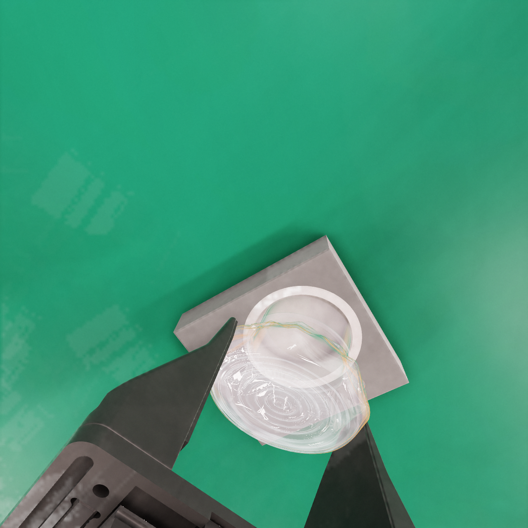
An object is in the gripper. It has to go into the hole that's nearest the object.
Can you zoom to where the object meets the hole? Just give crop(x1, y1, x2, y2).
crop(140, 200, 390, 450)
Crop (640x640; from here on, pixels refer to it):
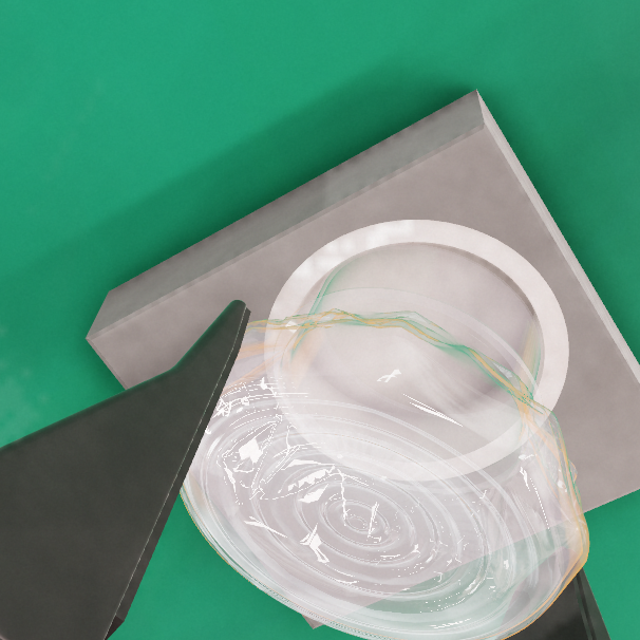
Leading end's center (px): (425, 335)
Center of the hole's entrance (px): (414, 357)
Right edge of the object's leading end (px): (542, 354)
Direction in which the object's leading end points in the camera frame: [0.32, -0.56, 0.77]
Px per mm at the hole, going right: 5.2
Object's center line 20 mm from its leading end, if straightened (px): (429, 399)
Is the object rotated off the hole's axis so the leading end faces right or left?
Right
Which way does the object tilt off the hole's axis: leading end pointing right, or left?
Right
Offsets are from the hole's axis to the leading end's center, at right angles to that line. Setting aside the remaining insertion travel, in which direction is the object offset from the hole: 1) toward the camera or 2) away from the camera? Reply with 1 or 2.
1
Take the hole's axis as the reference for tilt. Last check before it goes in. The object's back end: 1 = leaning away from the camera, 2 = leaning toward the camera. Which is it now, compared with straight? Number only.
1
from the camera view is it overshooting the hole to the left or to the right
to the right
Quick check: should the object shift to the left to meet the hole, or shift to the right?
It should shift to the left.
